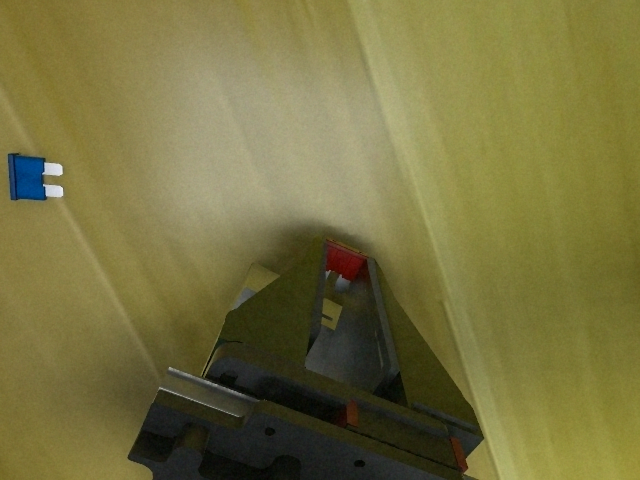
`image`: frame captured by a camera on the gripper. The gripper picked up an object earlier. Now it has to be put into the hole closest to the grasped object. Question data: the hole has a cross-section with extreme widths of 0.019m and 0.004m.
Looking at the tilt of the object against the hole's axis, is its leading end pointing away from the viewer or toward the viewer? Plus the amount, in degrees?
away, 1.1 deg
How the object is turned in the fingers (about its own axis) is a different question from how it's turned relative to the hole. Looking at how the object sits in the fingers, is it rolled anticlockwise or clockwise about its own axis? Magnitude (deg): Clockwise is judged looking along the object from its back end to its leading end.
clockwise, 2.6 deg
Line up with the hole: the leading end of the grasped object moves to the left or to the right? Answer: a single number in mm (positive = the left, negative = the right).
0
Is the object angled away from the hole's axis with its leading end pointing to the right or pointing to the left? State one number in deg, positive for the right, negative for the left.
5.1
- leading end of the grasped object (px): x=327, y=288
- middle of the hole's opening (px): x=314, y=310
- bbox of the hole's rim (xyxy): [294, 299, 334, 322]
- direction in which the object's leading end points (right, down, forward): [-0.41, 0.89, 0.22]
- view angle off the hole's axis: 69.5 deg
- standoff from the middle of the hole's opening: 12 mm
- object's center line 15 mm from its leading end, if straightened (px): x=346, y=258
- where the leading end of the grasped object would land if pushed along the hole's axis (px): x=313, y=312
